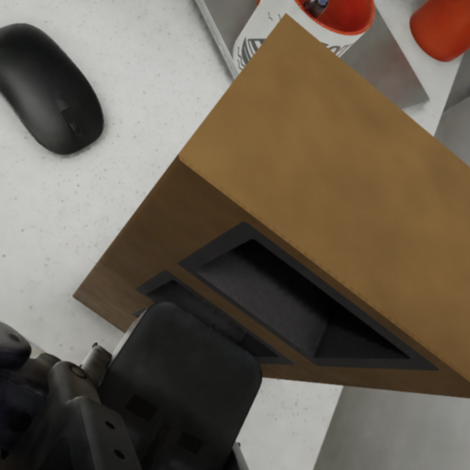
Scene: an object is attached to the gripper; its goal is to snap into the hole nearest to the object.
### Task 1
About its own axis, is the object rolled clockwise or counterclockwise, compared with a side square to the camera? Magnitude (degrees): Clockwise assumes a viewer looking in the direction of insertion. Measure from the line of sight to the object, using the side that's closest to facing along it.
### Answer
clockwise, 11°

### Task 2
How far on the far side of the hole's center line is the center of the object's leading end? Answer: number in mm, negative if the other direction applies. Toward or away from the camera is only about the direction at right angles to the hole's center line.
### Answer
-0.4

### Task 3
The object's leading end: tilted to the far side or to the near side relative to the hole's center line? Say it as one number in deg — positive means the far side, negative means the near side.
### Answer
0

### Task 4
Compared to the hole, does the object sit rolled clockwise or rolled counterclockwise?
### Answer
counterclockwise

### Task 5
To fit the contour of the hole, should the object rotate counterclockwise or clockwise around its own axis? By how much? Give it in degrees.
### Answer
clockwise, 5°
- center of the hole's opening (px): (207, 322)
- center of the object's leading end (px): (200, 333)
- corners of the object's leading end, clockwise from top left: (150, 312), (169, 296), (263, 360), (225, 364)
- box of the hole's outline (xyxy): [145, 279, 280, 357]
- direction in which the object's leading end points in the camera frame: [0.50, -0.73, 0.47]
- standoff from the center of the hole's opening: 5.1 mm
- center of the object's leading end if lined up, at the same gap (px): (200, 334)
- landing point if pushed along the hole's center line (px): (207, 322)
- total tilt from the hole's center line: 0°
